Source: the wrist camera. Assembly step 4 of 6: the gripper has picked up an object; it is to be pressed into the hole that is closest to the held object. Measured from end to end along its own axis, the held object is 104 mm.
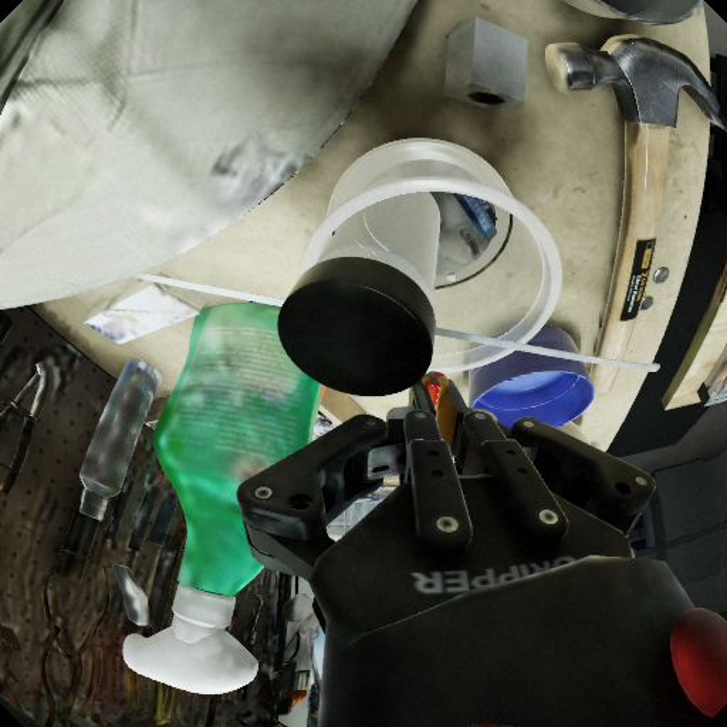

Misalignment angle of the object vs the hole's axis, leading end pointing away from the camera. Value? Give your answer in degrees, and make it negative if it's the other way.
-8

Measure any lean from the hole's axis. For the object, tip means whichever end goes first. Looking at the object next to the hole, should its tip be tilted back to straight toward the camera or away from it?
Its tip should be tilted back away from the camera.

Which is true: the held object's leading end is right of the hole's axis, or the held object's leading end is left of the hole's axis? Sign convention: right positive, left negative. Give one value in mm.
-2.4

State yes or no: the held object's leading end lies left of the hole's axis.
Yes
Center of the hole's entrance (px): [486, 98]
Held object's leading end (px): [436, 377]
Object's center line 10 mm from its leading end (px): [432, 394]
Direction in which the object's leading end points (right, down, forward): [0.04, -0.82, -0.57]
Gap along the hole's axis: 121.0 mm
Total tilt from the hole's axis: 8 deg
